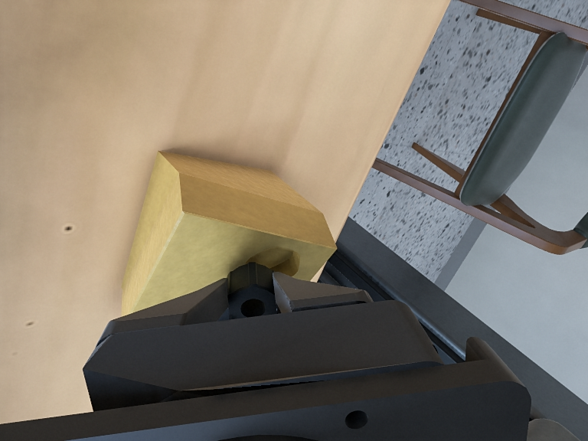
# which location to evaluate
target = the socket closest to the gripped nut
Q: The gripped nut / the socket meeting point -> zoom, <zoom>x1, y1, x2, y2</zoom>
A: <zoom>170, 190, 350, 370</zoom>
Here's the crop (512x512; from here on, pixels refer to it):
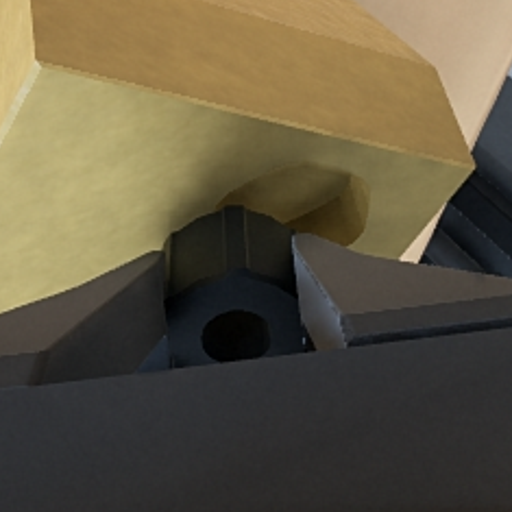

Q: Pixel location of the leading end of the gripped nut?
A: (233, 264)

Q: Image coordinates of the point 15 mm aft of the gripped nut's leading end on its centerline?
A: (236, 333)

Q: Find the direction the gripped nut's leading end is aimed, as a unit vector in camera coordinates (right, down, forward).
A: [-0.11, -0.49, 0.86]

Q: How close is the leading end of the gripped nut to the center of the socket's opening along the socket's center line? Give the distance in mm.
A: 5 mm

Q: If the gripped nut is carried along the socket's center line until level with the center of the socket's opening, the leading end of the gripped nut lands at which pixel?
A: (228, 238)

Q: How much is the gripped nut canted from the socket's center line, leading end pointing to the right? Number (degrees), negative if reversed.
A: 5

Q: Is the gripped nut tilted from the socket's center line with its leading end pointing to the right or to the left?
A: Right

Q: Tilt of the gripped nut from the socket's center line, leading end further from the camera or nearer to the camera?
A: Further

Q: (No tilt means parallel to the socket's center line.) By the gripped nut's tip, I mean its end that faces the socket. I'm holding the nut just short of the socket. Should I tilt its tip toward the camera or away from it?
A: Toward the camera.

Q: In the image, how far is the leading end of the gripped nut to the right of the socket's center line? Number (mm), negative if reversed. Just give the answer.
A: -10

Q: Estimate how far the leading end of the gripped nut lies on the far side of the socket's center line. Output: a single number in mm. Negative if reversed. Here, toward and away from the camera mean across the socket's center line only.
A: 1

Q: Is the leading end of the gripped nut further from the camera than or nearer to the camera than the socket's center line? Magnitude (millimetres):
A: Further, 1 mm

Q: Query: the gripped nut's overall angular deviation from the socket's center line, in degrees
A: 17 deg
